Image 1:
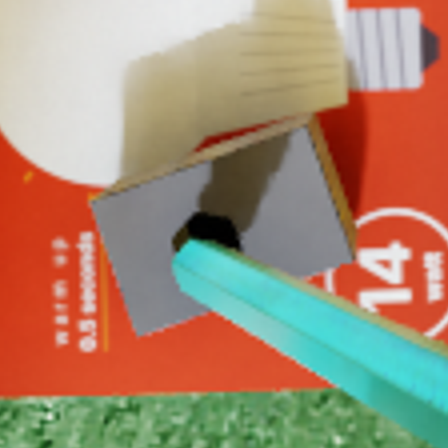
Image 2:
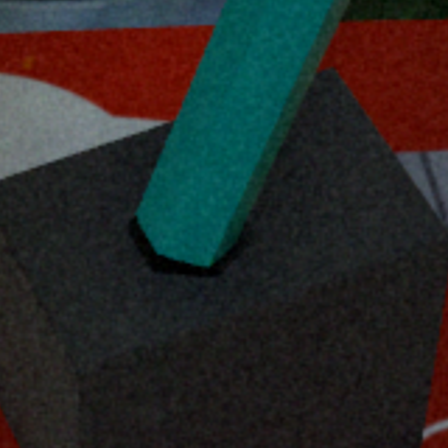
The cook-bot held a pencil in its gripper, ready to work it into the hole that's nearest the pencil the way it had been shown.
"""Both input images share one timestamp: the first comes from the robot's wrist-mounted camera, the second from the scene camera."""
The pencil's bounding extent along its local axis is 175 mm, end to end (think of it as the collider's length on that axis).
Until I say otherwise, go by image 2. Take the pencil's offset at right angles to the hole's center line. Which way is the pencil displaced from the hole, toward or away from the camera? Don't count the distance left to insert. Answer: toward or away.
toward
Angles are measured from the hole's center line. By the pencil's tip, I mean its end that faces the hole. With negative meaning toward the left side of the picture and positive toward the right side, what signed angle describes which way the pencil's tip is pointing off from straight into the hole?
-15.8°
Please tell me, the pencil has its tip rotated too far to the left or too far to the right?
Too far to the left.
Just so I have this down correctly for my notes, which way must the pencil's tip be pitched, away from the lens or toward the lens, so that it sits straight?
Away
